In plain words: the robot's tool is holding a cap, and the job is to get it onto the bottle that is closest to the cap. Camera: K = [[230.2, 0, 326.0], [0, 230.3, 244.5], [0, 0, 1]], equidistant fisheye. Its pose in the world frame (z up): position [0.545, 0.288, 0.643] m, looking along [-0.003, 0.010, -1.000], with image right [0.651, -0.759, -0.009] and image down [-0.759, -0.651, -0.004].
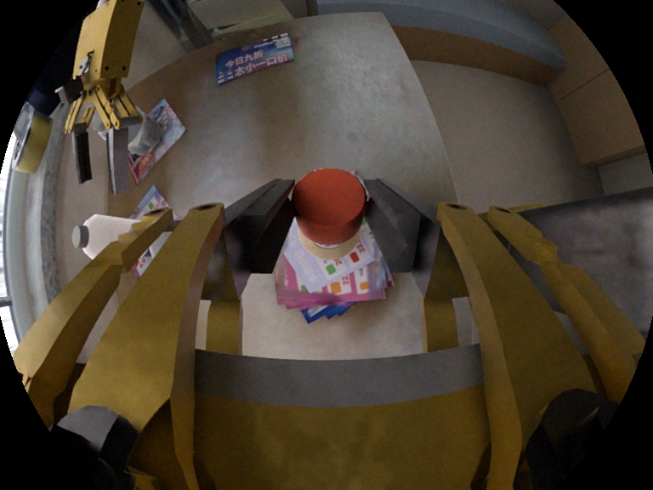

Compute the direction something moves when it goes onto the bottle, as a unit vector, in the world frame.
[0.00, 0.00, -1.00]
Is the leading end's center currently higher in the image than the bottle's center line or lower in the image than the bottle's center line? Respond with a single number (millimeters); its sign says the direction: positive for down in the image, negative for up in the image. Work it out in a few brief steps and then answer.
Leading end at [329, 214], bottle at [329, 223]
Gap along the axis ≈ 32.4 mm
Pushed straight on, it lands at [329, 220]
Its miss has a component of 3.4 px up in the image
Scale that way ≈ 1.36 px/mm
Offset = 3.4 / 1.36 = 2.5 mm
So: -2.5
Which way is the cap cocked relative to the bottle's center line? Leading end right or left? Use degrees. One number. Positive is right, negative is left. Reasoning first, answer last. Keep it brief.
Leading end at [329, 214]
20 mm back along its center line: [329, 194]
If it were straight, that would be at [329, 208]
The difference has a component of 0.5 px left
At about 1.96 px/mm, that's 0.5 / 1.96 = 0.3 mm
Its upper end leans asin(0.3 / 20) = 1° that way, so its leading end points right
So: 1
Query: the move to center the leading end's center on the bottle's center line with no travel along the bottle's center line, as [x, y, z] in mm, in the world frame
[-2.0, -1.5, 0.0]
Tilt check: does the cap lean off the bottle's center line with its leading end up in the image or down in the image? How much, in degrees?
down, 22°
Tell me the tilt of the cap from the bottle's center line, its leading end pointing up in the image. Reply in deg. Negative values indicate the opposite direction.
-22
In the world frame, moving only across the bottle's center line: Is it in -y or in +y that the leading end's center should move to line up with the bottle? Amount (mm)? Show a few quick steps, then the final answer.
Move right ≈ -0.2 mm, along [0.65, -0.76, 0.00]
Move down in the image ≈ 2.5 mm, along [-0.76, -0.65, 0.00]
y: -0.2 × -0.76 + 2.5 × -0.65 = -1.5 mm
So: -y, 1.5 mm
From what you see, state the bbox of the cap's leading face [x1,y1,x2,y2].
[295, 187, 362, 245]
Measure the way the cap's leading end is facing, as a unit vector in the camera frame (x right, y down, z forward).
[0.02, 0.39, 0.92]
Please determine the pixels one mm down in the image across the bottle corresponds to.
1.4
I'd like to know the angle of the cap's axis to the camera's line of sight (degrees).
30°
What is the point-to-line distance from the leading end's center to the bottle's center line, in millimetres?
2.5 mm
